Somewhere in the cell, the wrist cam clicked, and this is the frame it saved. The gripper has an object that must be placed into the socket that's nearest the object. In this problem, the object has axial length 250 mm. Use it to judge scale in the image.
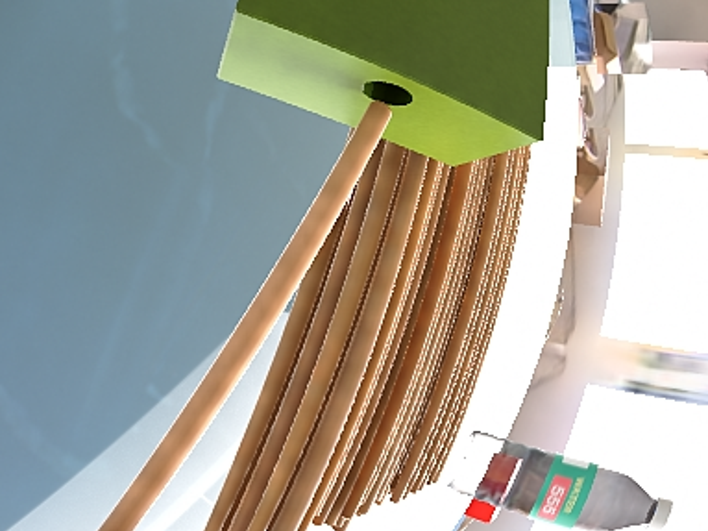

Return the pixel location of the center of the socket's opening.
(387, 94)

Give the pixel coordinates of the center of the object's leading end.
(382, 105)

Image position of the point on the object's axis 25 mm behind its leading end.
(324, 210)

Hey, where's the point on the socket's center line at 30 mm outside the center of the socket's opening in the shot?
(352, 233)

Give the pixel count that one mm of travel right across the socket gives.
4.7

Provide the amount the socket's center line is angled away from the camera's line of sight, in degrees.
65.9

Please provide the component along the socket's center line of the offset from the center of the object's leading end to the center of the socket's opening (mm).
2.7

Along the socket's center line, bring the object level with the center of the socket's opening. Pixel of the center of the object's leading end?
(385, 94)

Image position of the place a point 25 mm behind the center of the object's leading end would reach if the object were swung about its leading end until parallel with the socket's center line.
(353, 221)

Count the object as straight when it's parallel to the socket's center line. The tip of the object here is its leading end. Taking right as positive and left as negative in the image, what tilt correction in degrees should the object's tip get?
-13.9°

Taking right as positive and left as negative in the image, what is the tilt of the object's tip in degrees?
13.9°
